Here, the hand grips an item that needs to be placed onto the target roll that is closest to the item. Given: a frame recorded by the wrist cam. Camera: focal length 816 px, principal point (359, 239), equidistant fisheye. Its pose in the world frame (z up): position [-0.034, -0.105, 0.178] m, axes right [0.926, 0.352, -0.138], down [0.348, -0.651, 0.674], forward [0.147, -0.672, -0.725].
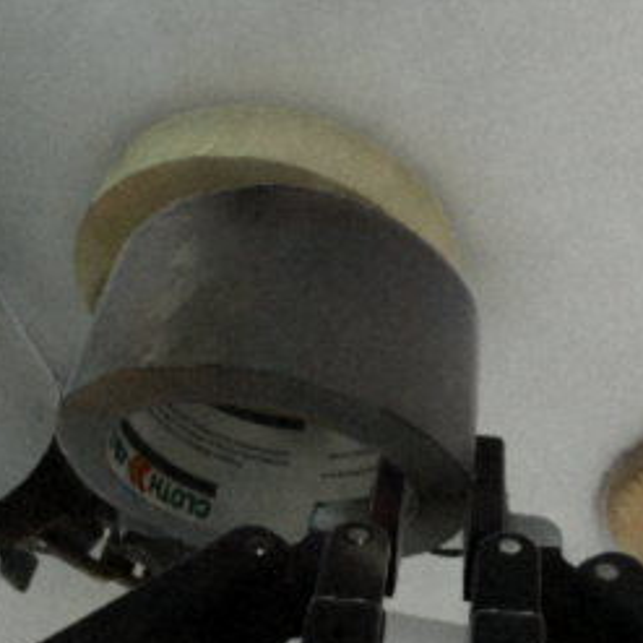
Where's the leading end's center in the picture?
(293, 322)
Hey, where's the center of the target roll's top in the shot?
(257, 315)
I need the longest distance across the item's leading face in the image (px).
373
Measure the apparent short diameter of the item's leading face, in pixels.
229
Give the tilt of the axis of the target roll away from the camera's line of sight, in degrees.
50
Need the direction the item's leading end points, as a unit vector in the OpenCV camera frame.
[0.12, -0.72, 0.68]
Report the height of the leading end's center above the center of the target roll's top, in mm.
11.6
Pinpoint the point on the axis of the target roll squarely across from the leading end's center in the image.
(248, 345)
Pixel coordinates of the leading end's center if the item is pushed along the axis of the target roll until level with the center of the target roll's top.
(301, 292)
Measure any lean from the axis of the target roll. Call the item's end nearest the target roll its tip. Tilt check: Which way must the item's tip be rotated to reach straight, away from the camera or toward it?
The tip must be rotated 3° away from the camera.
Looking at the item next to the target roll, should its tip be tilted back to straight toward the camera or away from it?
Its tip should be tilted back away from the camera.
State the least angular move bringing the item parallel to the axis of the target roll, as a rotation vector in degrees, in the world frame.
[-3, -2, 0]
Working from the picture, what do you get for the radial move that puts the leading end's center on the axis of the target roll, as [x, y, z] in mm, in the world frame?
[-8.7, -16.2, 0.0]
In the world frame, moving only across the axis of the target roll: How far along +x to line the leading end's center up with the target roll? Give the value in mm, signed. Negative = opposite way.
-8.7
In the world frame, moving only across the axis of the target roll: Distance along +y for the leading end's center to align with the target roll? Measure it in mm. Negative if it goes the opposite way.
-16.2
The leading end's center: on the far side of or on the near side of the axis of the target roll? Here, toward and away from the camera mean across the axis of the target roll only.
near side
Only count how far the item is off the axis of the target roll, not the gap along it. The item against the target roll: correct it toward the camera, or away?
away
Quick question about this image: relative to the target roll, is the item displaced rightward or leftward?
It's displaced rightward.
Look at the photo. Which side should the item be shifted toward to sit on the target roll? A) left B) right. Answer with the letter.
A
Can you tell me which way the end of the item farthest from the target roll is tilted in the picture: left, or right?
Right
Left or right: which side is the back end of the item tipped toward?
Right
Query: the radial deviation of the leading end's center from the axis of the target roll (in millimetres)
18.4
